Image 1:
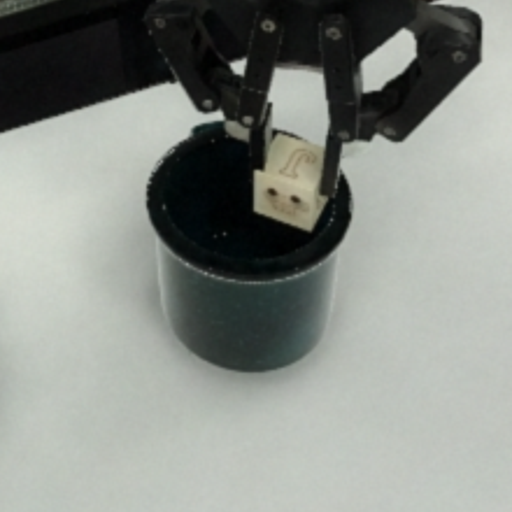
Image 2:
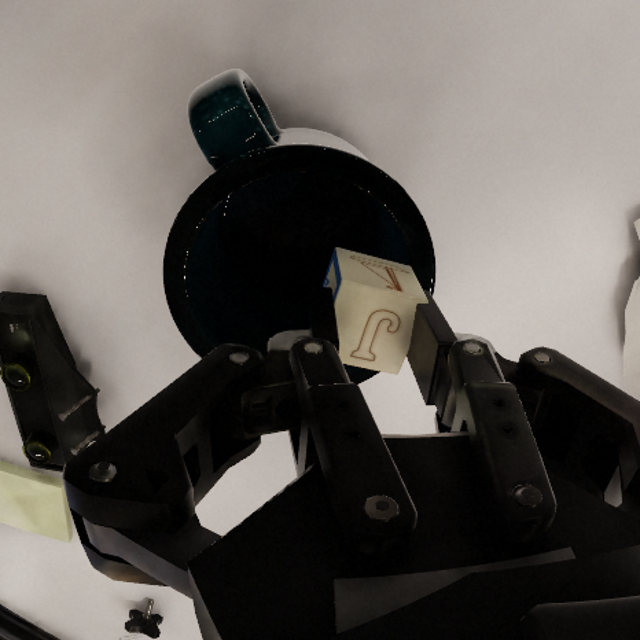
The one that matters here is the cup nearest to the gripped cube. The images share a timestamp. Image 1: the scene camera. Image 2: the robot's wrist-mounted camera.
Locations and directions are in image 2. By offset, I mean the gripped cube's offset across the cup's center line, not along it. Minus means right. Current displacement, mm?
-22 mm

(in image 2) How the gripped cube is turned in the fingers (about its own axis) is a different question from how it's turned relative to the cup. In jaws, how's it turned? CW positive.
+13°

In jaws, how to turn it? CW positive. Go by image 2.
-13°

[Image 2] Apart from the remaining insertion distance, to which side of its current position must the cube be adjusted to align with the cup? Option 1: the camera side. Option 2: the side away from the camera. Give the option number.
1

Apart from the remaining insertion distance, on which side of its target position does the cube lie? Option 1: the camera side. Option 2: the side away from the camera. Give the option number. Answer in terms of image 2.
2

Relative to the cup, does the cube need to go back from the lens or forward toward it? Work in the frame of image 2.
Forward toward the lens, 6 mm.
